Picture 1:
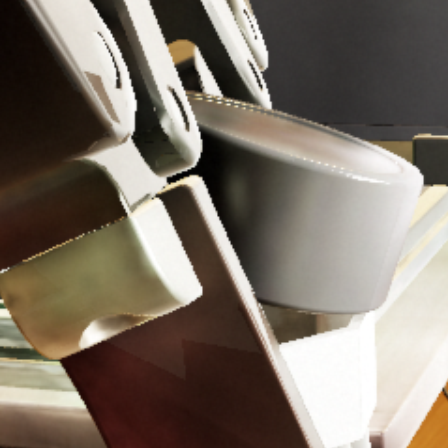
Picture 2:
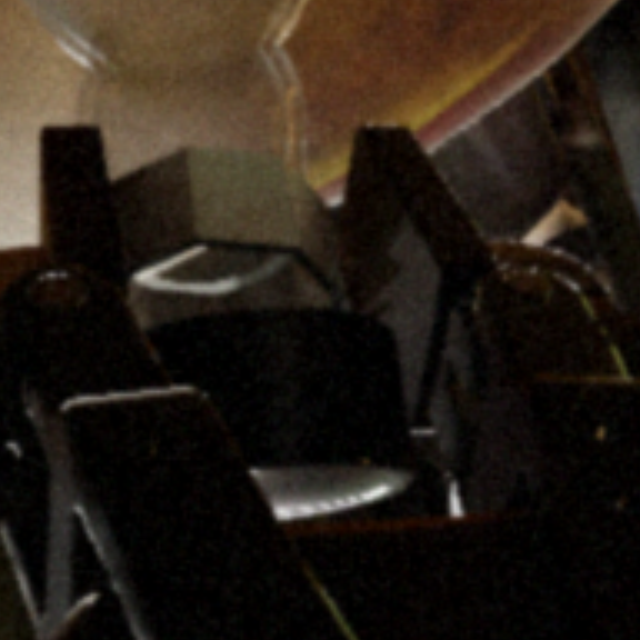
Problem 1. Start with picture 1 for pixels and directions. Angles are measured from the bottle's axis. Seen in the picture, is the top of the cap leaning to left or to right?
right
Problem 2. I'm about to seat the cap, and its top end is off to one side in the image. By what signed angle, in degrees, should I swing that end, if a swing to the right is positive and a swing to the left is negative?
-18°
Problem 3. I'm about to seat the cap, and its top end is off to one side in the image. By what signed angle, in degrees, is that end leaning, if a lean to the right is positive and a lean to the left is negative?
18°
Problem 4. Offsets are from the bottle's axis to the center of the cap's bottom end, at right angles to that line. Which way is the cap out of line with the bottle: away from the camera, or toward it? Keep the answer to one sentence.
It is out of line away from the camera.
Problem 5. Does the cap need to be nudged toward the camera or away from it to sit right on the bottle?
Toward it
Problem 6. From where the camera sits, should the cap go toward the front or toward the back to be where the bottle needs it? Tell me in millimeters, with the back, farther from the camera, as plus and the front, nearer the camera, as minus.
-2.7 mm
